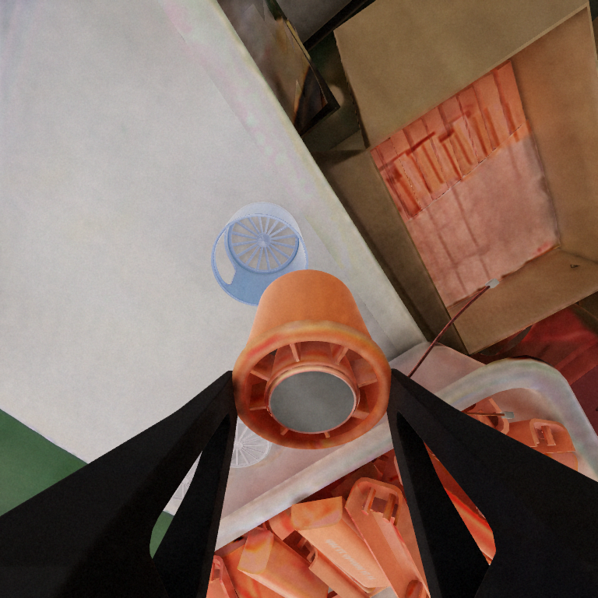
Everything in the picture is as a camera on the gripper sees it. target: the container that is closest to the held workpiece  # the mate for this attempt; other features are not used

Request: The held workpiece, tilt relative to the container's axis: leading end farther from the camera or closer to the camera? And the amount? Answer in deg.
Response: closer, 3°

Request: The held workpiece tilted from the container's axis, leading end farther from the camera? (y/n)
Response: no

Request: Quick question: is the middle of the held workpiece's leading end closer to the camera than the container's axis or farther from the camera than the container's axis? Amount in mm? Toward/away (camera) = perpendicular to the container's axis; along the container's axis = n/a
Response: farther, 16.3 mm

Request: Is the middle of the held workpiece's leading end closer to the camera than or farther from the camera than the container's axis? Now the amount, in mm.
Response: farther, 16.3 mm

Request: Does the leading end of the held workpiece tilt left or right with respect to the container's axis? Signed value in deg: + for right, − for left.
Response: 3

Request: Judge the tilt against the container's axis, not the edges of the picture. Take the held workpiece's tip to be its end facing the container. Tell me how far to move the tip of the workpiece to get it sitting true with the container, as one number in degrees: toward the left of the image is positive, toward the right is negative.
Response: 3°
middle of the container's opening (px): [260, 263]
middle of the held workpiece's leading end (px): [306, 314]
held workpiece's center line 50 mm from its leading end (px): [311, 384]
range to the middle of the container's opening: 18.4 cm
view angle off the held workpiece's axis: 31°
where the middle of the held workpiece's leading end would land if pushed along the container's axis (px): [301, 287]
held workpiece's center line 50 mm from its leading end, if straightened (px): [318, 378]
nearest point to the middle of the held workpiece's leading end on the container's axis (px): [256, 286]
